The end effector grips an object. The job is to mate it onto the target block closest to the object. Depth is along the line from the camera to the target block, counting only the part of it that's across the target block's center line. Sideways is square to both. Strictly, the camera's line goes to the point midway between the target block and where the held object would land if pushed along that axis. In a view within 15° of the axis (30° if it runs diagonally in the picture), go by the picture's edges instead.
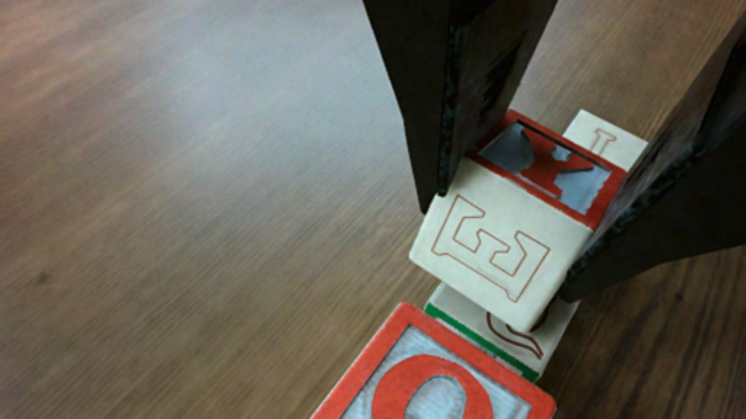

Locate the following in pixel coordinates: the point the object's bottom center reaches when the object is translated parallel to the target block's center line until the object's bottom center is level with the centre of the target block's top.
(484, 274)
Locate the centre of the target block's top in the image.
(511, 290)
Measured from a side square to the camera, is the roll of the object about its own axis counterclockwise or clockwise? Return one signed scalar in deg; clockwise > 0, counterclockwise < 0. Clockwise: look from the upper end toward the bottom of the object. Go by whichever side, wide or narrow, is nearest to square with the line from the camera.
5.2
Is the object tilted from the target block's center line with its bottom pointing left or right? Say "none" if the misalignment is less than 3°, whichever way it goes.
none
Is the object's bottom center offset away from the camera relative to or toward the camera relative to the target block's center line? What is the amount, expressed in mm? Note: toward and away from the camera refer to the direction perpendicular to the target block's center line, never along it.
0 mm
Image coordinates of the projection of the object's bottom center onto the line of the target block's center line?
(517, 280)
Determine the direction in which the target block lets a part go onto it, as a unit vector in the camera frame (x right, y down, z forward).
[-0.12, 0.61, 0.78]
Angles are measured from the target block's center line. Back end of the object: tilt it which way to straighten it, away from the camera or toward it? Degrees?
Toward the camera, 16.0°
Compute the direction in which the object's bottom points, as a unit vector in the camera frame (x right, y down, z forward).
[-0.27, 0.75, 0.60]
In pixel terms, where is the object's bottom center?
(489, 263)
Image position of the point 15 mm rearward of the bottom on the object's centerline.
(516, 215)
